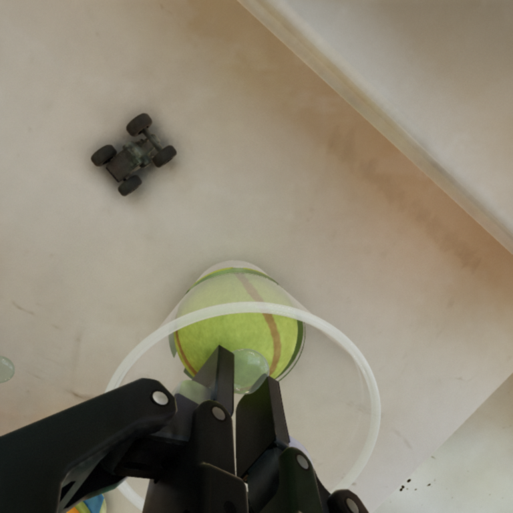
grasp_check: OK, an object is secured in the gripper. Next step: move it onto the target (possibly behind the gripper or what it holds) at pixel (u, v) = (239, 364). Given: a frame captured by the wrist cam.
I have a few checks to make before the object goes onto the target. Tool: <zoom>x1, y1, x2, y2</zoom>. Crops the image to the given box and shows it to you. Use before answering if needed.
<zoom>200, 290, 300, 390</zoom>
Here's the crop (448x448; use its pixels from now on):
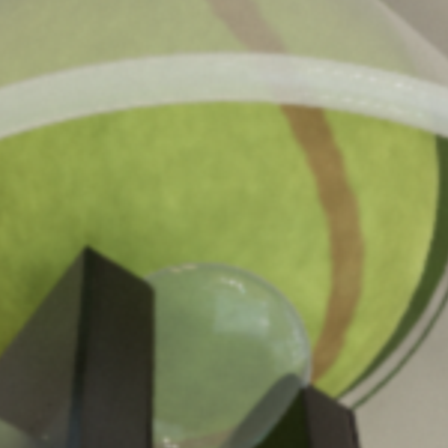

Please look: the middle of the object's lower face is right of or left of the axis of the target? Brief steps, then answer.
Leading end at [199, 347], target at [178, 331]
Gap along the axis ≈ 5.9 mm
Pushed straight on, it lands at [195, 311]
Its miss has a component of 19.3 px right
Scale that way ≈ 10.13 px/mm
Offset = 19.3 / 10.13 = 1.9 mm
So: right

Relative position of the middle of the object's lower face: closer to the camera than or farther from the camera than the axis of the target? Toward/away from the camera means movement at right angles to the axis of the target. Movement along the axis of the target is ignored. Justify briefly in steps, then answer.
Leading end at [199, 347], target at [178, 331]
Gap along the axis ≈ 5.9 mm
Pushed straight on, it lands at [195, 311]
Its miss has a component of 17.9 px closer to the camera
Scale that way ≈ 8.7 px/mm
Offset = 17.9 / 8.7 = 2.1 mm
So: closer

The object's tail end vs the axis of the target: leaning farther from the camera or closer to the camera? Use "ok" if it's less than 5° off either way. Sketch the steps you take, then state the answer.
Leading end at [199, 347]
10 mm back along its center line: [202, 411]
If it were straight, that would be at [206, 414]
The difference has a component of 3.2 px closer to the camera
At about 9.45 px/mm, that's 3.2 / 9.45 = 0.3 mm
Its tail end leans asin(0.3 / 10) = 2° that way, so its leading end points farther from the camera
So: ok

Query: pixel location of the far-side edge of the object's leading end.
[208, 437]

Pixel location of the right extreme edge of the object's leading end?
[303, 336]

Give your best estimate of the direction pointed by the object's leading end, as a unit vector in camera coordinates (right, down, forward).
[-0.06, -0.27, 0.96]
